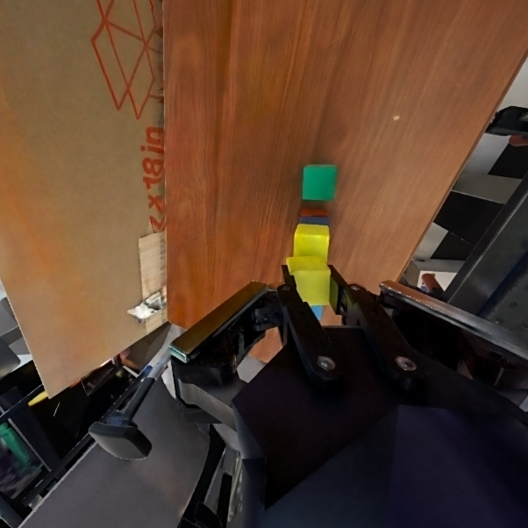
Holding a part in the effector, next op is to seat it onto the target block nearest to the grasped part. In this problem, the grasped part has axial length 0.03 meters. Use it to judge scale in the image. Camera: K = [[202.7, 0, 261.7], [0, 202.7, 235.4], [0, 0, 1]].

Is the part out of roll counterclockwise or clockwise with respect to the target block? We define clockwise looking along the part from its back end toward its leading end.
Counterclockwise
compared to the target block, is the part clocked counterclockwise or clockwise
counterclockwise
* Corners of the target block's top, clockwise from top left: (294, 233), (329, 236), (322, 297), (291, 292)
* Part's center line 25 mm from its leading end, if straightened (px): (300, 288)
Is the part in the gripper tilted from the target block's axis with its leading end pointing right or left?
Left
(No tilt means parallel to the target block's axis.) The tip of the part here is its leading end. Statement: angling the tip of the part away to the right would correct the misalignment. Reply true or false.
true
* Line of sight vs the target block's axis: 29°
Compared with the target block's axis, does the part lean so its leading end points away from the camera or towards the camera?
Away
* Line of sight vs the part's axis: 25°
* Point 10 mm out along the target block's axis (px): (308, 272)
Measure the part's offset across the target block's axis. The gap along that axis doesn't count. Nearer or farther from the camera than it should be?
farther
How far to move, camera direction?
1.7 mm toward the camera.
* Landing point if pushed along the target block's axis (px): (304, 267)
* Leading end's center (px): (303, 271)
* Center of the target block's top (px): (309, 266)
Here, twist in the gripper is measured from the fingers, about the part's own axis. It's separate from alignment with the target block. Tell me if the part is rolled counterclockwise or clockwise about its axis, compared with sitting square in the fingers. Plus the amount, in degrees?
Counterclockwise, 3°
